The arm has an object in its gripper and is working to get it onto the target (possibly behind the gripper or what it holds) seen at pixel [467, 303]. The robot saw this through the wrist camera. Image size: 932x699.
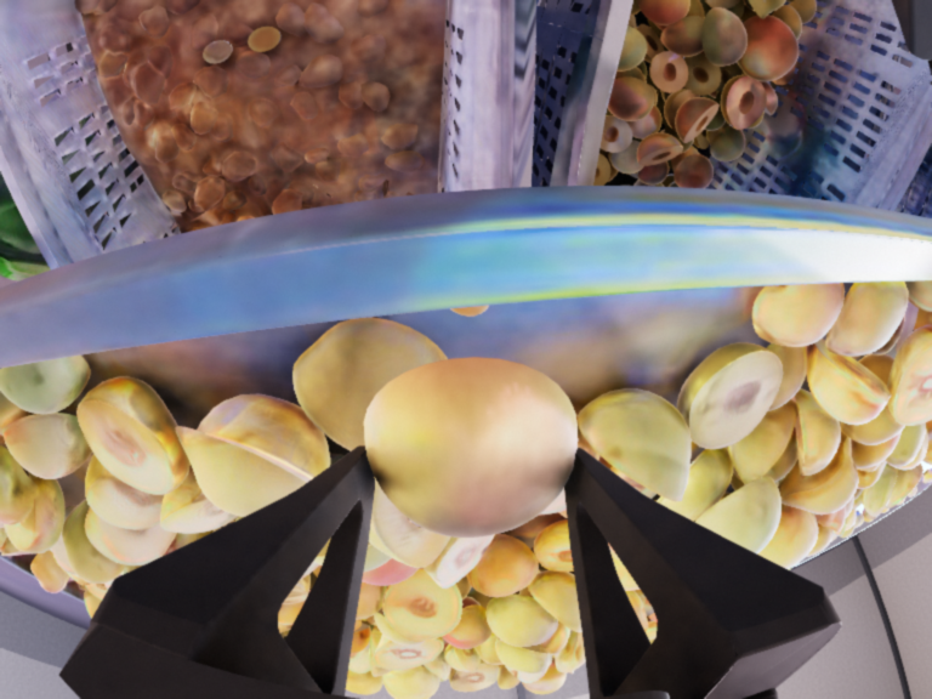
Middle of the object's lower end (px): [471, 436]
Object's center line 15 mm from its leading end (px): [472, 485]
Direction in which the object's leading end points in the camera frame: [0.01, -0.64, 0.77]
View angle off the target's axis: 41°
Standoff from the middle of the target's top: 53.3 mm
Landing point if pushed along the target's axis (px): [451, 304]
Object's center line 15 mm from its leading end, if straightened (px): [479, 488]
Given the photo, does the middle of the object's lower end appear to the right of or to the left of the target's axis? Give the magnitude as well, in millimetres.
5.3 mm left
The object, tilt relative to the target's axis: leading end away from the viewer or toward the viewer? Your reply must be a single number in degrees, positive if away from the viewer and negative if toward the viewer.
7
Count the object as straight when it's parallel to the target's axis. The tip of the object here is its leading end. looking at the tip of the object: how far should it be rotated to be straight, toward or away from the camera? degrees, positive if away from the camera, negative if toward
-7°
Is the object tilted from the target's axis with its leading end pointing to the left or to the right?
Right
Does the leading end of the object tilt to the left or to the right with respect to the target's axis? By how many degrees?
6° right
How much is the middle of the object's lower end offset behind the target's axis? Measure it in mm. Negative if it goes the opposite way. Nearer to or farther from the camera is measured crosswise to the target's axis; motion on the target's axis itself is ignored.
-0.8
